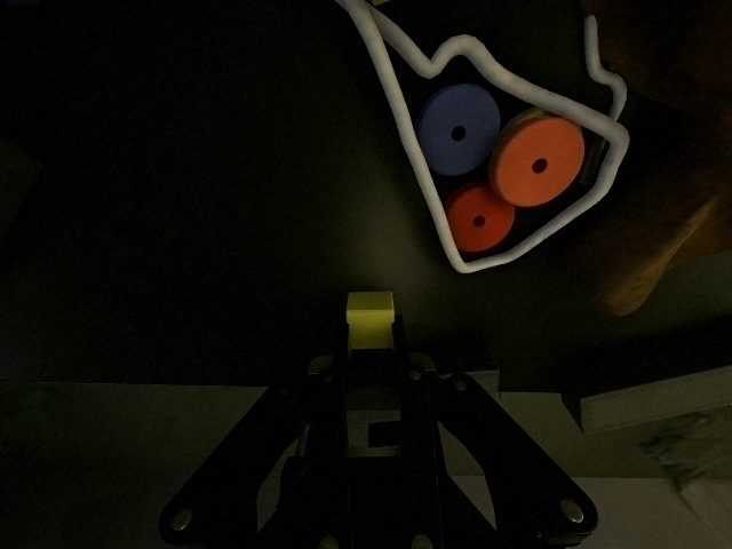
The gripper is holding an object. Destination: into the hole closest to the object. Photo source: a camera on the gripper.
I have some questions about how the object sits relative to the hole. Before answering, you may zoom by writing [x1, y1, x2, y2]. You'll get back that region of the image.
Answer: [290, 290, 420, 420]
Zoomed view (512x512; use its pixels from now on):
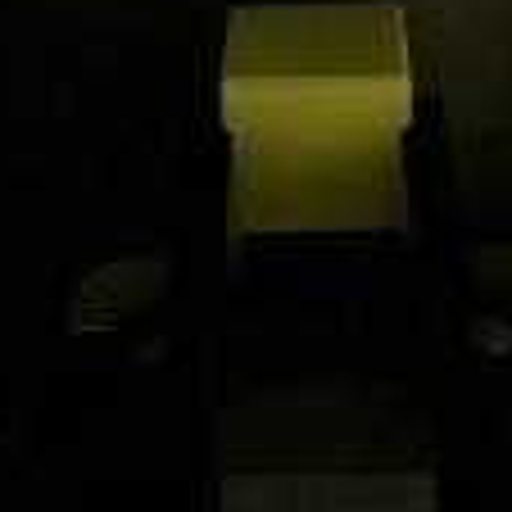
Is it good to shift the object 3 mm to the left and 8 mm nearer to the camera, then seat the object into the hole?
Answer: No. Swing the object's rear end 6° nearer to the camera, pivoting on its leading end. Then make that move, and guide it straight in.
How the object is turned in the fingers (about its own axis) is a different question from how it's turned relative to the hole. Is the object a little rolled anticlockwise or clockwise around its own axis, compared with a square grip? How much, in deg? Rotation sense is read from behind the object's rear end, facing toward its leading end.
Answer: 1° clockwise
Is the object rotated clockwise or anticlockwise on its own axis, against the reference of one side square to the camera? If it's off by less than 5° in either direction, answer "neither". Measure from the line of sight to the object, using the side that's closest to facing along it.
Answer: neither
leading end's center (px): (321, 187)
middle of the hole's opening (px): (308, 255)
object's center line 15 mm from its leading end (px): (317, 110)
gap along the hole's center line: 7 mm
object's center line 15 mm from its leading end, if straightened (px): (317, 116)
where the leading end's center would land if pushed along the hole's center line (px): (322, 217)
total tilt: 6°
